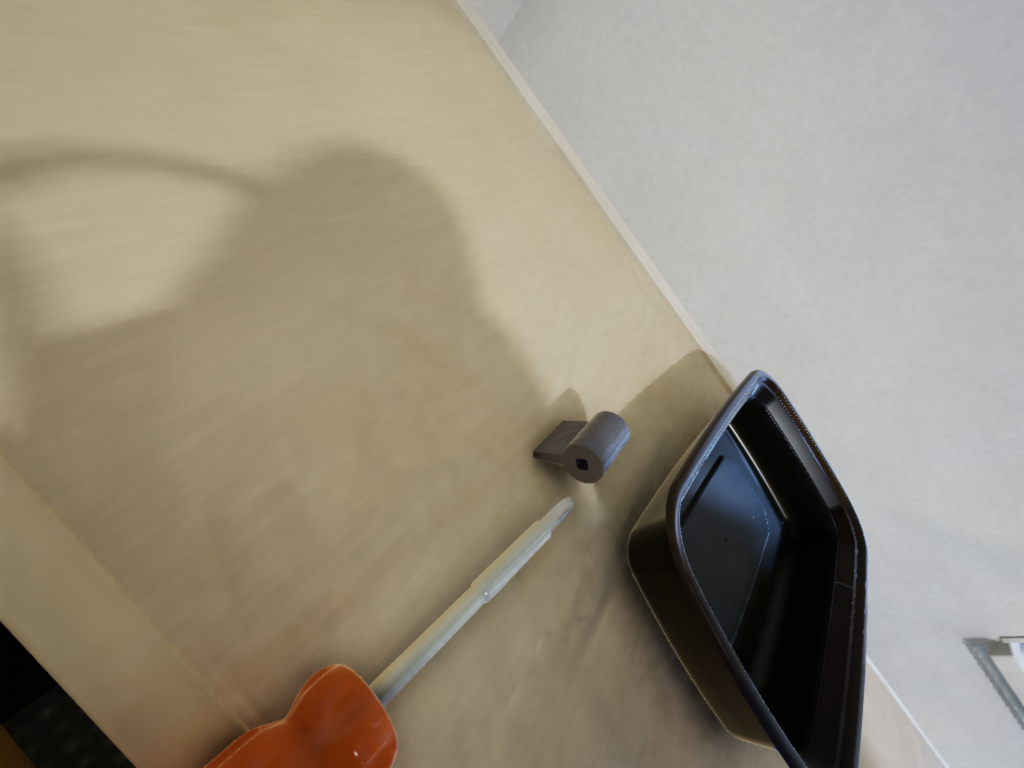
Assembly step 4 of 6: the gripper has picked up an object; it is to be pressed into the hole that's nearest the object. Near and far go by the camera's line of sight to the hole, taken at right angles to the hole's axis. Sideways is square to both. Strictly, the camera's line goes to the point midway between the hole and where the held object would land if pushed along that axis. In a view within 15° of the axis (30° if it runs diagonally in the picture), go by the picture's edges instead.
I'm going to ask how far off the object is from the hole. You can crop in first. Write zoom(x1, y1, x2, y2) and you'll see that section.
zoom(510, 420, 650, 560)
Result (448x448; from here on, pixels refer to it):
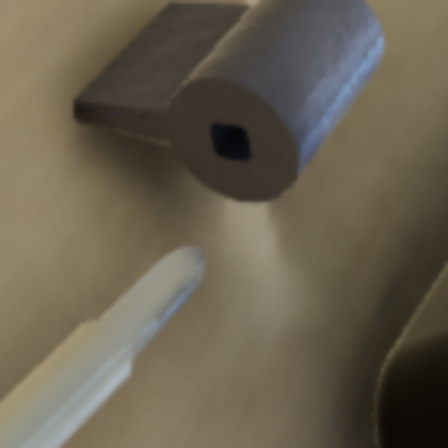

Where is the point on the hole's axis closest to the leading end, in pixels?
(168, 220)

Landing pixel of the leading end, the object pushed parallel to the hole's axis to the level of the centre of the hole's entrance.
(262, 171)

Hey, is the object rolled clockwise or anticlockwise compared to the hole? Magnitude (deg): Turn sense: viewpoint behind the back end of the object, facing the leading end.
Can't tell exactly from this view: somewhere between 19.0° clockwise and 9.0° anticlockwise. I'd look again from closer, or from another side.

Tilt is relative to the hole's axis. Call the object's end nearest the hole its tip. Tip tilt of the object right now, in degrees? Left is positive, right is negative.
-5.8°

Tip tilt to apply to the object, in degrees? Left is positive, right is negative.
+5.8°

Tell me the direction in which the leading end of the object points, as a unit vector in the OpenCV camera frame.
[0.62, -0.35, 0.71]

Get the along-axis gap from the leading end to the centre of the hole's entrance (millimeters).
18.3 mm

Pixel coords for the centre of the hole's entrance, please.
(230, 142)
